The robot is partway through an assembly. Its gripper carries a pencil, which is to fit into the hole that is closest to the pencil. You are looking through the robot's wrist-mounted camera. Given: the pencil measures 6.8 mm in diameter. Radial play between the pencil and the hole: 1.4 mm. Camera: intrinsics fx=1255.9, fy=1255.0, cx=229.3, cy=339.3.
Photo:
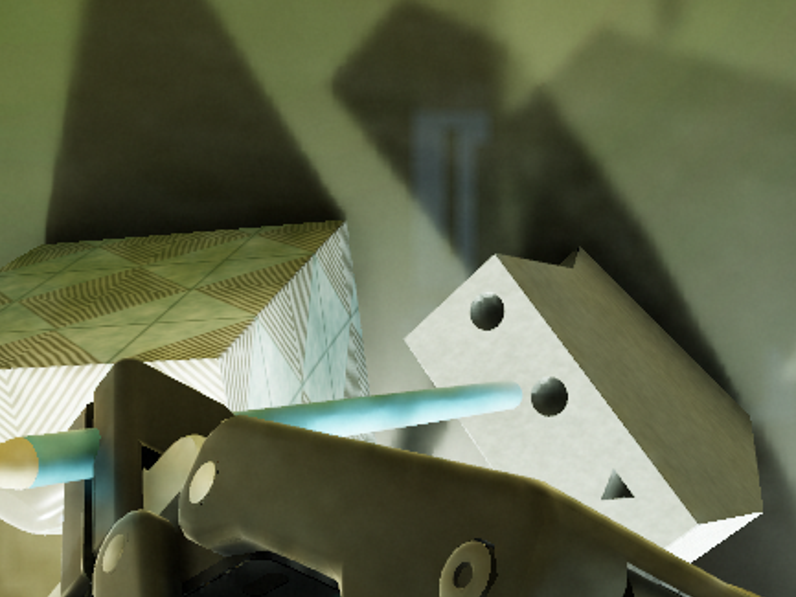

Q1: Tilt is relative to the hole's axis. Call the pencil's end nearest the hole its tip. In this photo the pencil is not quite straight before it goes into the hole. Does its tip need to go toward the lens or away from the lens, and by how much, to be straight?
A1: Toward the lens, 4°
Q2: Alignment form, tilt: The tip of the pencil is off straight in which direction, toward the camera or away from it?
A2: The tip is off straight by 4° away from the camera.
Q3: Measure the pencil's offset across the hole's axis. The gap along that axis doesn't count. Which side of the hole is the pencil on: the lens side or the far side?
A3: the far side
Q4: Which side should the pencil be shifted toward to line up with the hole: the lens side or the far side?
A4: the lens side
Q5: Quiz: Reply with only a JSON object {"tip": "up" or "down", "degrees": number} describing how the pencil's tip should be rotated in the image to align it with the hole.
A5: {"tip": "down", "degrees": 4}
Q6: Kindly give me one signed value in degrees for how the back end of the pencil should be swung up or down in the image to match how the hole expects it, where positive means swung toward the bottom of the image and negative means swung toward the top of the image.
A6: -4°
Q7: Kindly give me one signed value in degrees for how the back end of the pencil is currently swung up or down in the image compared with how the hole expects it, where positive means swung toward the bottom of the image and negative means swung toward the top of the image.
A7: +4°
